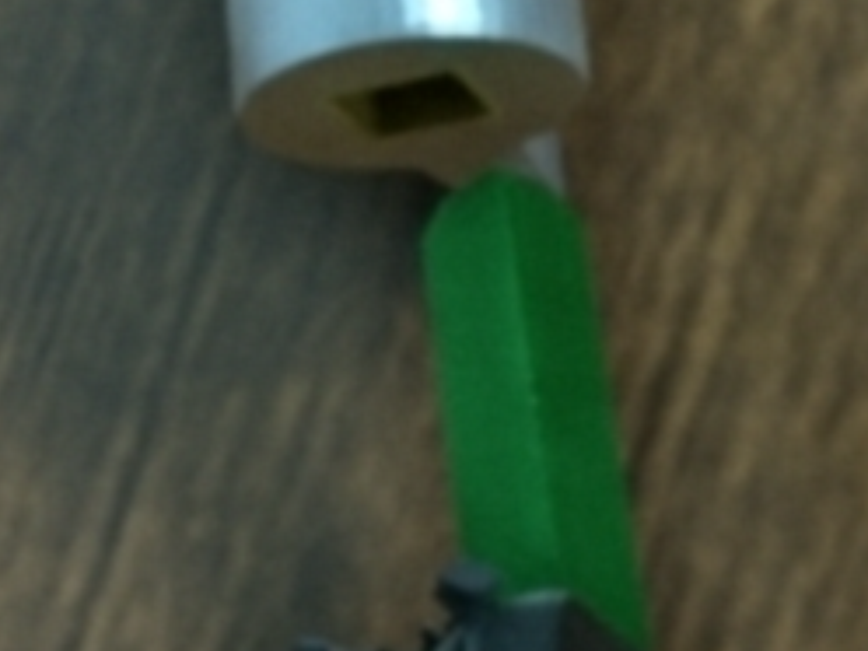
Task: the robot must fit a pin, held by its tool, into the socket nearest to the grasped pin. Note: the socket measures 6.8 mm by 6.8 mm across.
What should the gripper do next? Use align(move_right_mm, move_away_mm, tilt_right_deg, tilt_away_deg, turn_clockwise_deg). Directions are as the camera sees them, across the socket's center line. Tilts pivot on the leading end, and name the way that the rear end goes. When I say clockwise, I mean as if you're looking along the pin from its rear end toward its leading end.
align(-3.8, 0.2, -2, 10, 28)
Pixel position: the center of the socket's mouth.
(412, 106)
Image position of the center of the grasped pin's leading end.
(495, 188)
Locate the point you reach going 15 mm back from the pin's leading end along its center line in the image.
(534, 458)
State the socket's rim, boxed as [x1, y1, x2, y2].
[326, 69, 495, 140]
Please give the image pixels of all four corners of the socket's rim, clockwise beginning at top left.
(326, 98), (452, 69), (495, 113), (374, 140)
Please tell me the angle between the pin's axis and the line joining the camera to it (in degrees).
60
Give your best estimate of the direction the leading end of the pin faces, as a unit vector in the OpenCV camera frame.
[-0.08, -0.86, 0.50]
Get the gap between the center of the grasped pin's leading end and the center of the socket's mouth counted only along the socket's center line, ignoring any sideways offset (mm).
5.0
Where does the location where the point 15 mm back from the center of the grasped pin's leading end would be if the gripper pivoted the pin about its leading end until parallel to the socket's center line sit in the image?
(525, 477)
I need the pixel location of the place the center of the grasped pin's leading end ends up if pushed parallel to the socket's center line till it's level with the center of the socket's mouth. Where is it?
(486, 97)
